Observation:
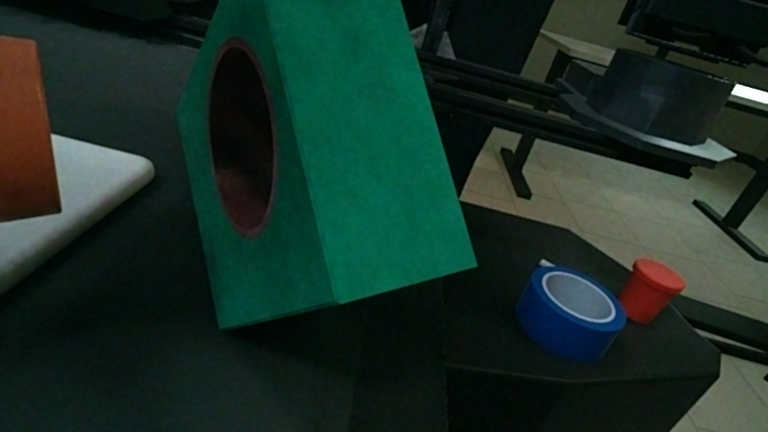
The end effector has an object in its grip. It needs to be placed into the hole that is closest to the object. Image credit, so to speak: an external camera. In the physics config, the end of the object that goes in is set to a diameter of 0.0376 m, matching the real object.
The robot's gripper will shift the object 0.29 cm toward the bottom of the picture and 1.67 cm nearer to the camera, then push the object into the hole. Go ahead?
Yes. It's already straight, so go ahead.
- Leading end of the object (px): [50, 130]
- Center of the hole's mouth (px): [237, 142]
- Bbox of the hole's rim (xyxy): [209, 47, 273, 230]
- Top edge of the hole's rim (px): [230, 47]
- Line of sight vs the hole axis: 71 deg
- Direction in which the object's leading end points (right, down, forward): [0.81, -0.12, 0.58]
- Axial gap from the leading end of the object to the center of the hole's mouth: 3.25 cm
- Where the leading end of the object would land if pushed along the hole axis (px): [213, 129]
